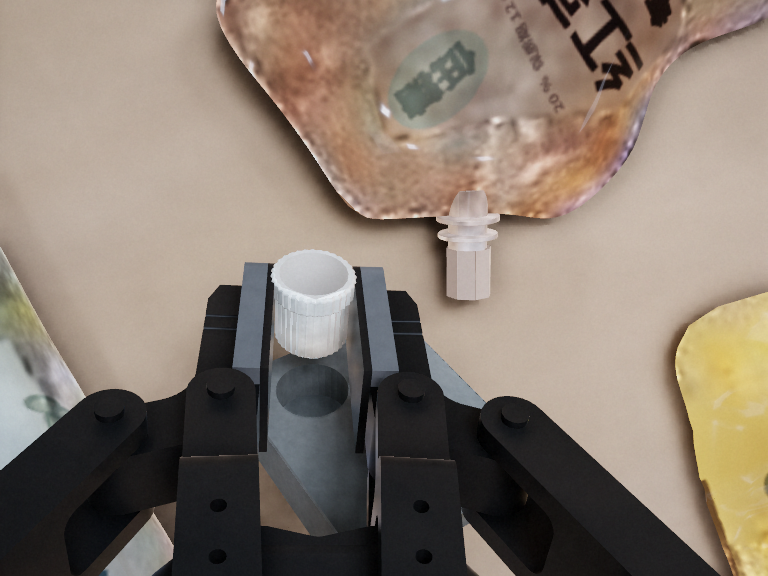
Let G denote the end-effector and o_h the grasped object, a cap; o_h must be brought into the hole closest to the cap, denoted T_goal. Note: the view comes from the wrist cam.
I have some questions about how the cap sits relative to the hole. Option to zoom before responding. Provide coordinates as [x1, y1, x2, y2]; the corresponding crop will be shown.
[170, 230, 400, 460]
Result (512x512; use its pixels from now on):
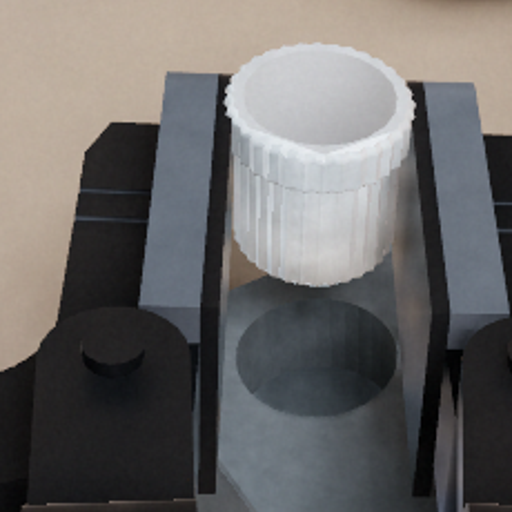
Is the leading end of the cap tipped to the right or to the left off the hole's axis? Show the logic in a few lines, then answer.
Leading end at [313, 237]
10 mm back along its center line: [317, 160]
If it were straight, that would be at [310, 162]
The difference has a component of 7.0 px to the right
At about 10.34 px/mm, that's 7.0 / 10.34 = 0.7 mm
Its rear end leans asin(0.7 / 10) = 4° that way, so its leading end points to the left
Final answer: left
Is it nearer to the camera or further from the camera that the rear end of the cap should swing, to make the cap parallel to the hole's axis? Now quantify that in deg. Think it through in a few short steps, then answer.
If it were straight, the cap would be seen about 47° from end-on
It's seen about 48° from end-on
Its rear end leans 48 - 47 = 1° further from the camera, so its leading end points nearer to the camera
Final answer: nearer, 1 deg
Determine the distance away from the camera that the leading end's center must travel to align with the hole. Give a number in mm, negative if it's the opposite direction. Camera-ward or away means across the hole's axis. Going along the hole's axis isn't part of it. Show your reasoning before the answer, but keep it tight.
Leading end at [313, 237], hole at [316, 356]
Gap along the axis ≈ 18.9 mm
Pushed straight in, it lands at [317, 368]
Its miss has a component of 12.0 px nearer to the camera
Scale that way ≈ 6.83 px/mm
Offset = 12.0 / 6.83 = 1.8 mm
Final answer: 1.8
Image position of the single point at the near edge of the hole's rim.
[318, 417]
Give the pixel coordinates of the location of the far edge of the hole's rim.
[314, 298]
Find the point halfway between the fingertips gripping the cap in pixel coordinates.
[316, 193]
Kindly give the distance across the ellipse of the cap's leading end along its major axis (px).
160 px
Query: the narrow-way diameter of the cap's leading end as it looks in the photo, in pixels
107 px
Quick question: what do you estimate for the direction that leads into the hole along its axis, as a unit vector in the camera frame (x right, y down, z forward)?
[-0.03, 0.77, 0.64]
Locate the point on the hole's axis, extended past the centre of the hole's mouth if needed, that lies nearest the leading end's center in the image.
[312, 225]
